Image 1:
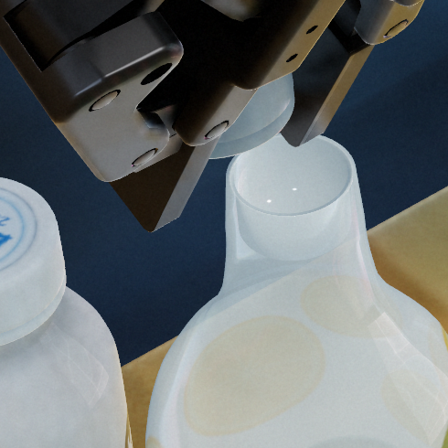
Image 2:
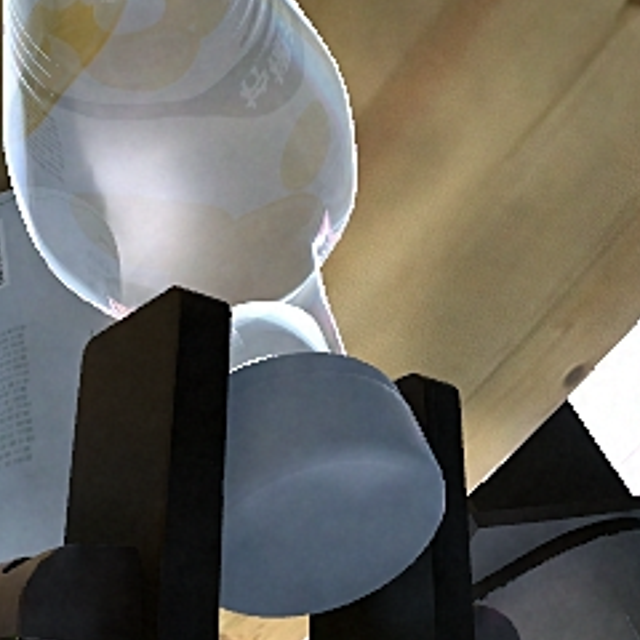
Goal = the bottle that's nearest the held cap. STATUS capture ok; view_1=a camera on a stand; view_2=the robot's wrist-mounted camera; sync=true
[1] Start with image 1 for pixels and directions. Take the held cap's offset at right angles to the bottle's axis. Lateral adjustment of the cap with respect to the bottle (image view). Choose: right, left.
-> Right
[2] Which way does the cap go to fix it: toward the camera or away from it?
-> Toward the camera, 1.2 mm.
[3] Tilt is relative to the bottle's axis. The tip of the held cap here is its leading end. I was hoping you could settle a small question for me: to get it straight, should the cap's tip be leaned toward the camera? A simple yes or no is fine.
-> No
